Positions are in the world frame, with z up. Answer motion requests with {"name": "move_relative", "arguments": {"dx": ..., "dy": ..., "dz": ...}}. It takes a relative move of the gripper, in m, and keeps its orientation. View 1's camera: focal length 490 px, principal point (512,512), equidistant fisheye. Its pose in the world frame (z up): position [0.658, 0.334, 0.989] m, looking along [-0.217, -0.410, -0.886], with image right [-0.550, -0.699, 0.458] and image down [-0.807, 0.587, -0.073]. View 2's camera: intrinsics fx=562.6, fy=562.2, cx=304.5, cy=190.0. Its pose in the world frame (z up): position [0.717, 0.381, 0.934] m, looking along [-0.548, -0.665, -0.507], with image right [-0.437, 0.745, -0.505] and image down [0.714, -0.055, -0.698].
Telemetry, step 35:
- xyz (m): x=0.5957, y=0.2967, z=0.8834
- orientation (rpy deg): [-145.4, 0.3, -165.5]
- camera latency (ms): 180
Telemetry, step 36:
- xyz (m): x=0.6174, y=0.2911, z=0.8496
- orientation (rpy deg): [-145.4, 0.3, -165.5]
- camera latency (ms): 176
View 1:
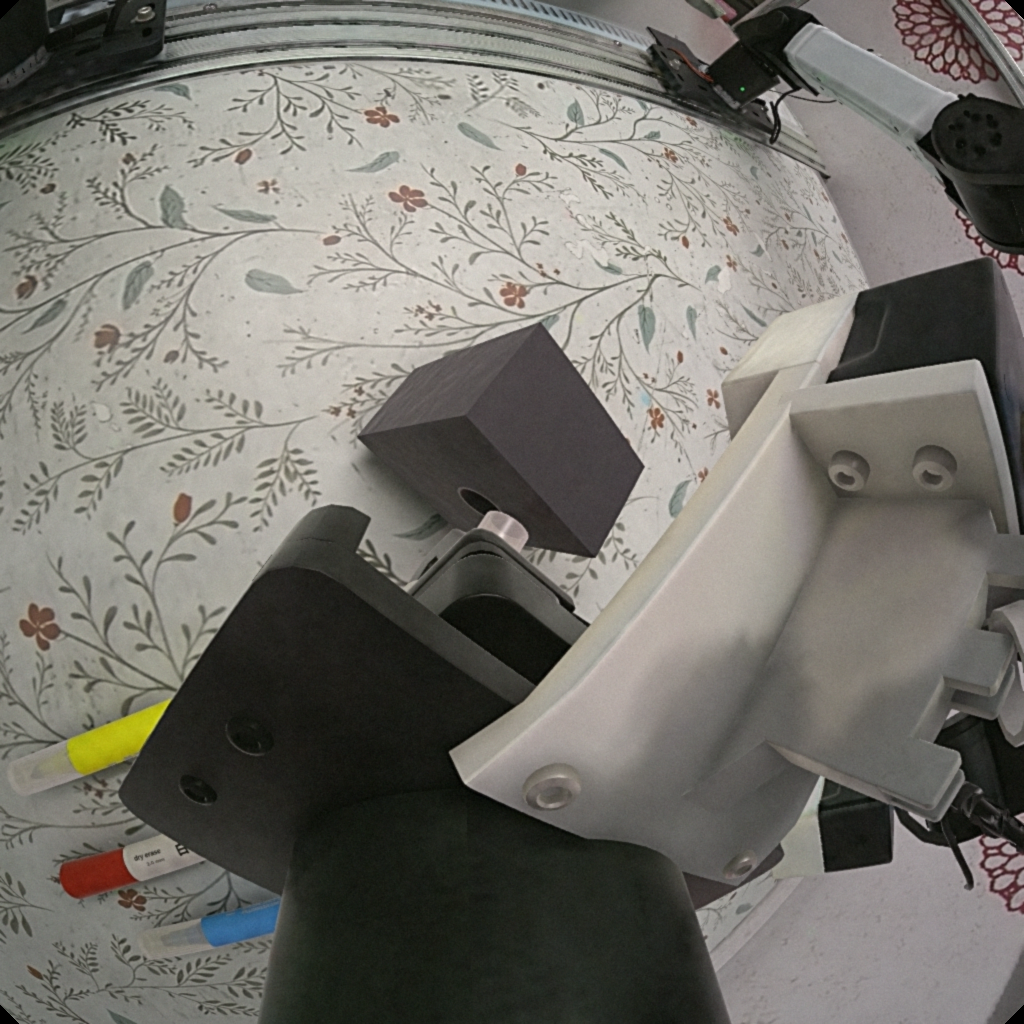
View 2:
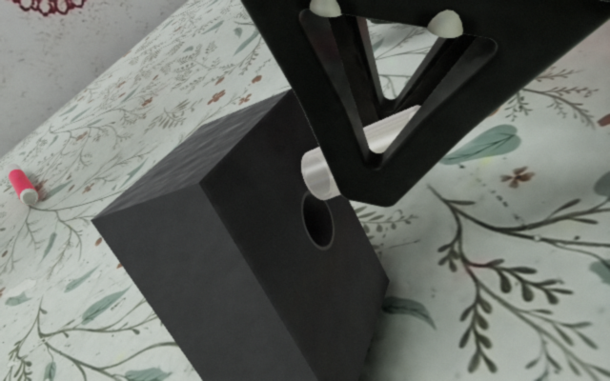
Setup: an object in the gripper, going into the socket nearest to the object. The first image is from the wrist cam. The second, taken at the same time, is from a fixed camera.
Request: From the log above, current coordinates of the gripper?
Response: x=0.6174, y=0.2911, z=0.8496
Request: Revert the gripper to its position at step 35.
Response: {"name": "move_relative", "arguments": {"dx": -0.0217, "dy": 0.0056, "dz": 0.0338}}
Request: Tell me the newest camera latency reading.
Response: 176 ms
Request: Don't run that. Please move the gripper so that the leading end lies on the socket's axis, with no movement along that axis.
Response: {"name": "move_relative", "arguments": {"dx": 0.0081, "dy": 0.0024, "dz": -0.0093}}
